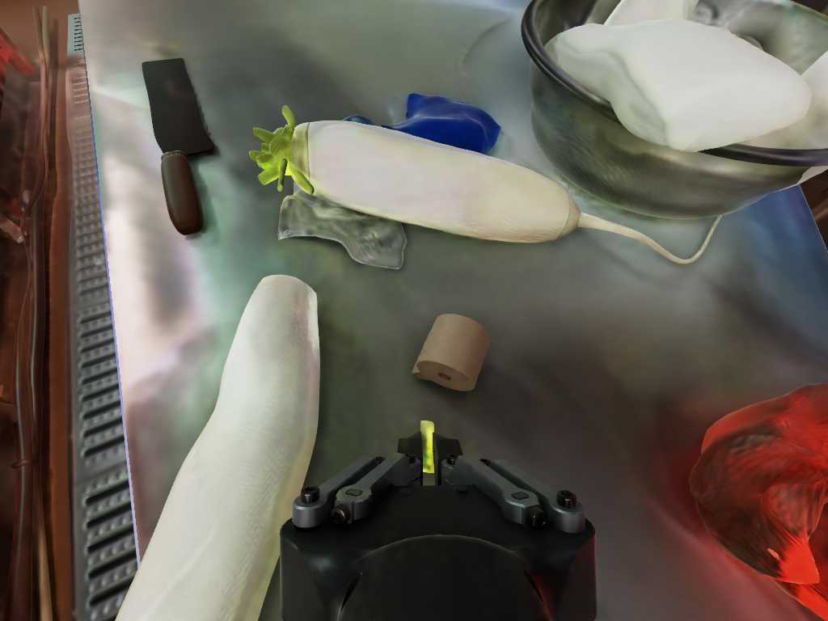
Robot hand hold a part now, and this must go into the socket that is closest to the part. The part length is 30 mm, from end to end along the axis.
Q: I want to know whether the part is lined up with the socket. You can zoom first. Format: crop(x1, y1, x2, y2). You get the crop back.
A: crop(370, 340, 520, 490)
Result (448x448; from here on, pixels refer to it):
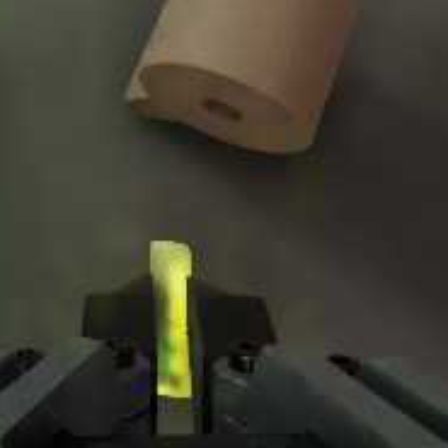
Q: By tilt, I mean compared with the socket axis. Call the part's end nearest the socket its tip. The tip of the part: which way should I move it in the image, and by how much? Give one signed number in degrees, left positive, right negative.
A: -22°
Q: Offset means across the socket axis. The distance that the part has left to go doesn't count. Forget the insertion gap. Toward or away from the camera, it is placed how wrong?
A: Too much toward the camera
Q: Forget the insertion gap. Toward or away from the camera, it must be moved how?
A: Away from the camera
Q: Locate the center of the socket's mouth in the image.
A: (222, 109)
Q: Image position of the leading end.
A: (169, 240)
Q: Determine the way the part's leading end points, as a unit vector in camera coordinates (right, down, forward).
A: [0.01, -0.87, 0.49]
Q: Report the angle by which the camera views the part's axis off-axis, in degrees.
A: 78°
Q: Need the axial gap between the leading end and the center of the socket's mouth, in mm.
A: 32 mm
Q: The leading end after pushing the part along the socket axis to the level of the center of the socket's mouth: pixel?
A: (222, 105)
